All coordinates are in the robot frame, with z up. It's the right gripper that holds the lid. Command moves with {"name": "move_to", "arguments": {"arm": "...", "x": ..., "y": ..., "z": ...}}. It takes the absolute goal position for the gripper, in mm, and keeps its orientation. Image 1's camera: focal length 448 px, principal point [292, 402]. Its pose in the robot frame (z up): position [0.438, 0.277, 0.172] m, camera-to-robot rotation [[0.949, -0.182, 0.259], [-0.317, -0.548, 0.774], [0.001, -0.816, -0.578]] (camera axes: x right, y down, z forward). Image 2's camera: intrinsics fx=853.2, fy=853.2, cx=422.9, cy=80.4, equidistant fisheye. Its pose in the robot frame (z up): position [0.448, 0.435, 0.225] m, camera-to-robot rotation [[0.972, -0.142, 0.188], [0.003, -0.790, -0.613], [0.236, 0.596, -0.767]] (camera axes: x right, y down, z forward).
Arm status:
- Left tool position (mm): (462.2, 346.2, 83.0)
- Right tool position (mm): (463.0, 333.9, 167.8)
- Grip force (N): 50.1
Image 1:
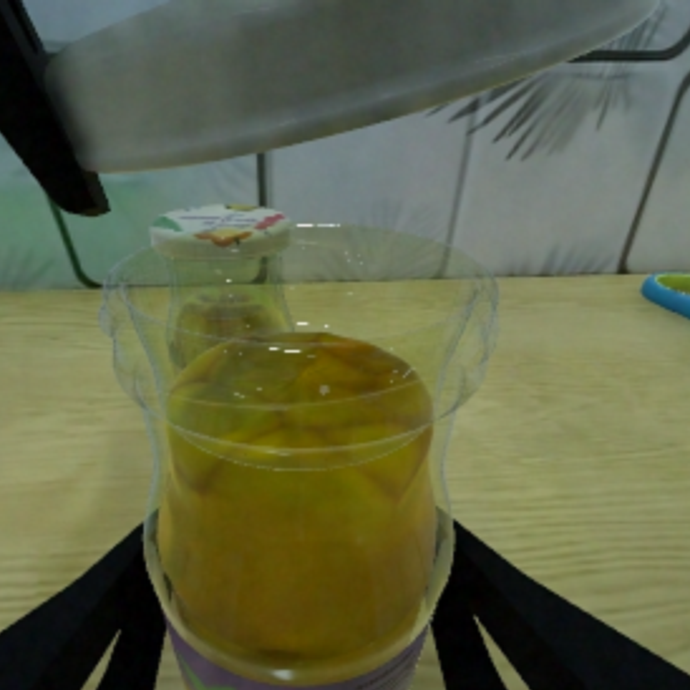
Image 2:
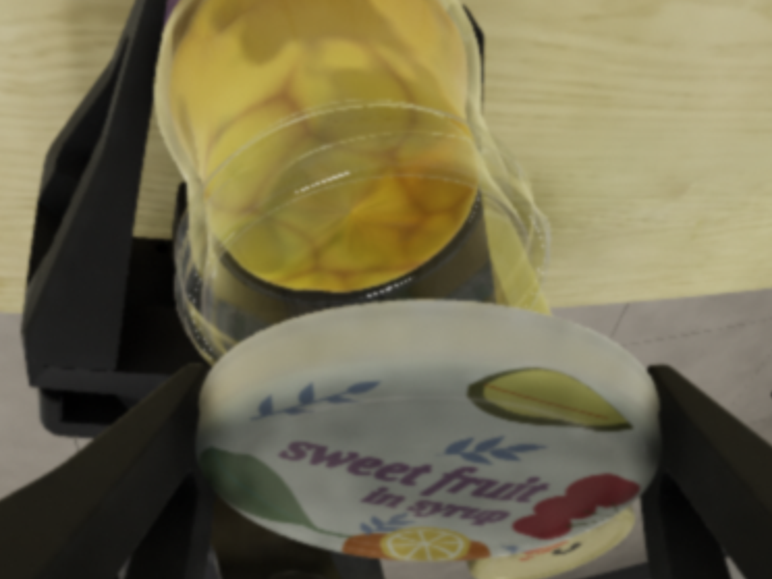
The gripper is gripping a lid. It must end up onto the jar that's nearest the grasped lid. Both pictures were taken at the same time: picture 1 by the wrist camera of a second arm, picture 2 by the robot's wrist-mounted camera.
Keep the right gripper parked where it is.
{"name": "move_to", "arguments": {"arm": "right", "x": 463.0, "y": 333.9, "z": 167.8}}
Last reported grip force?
50.1 N
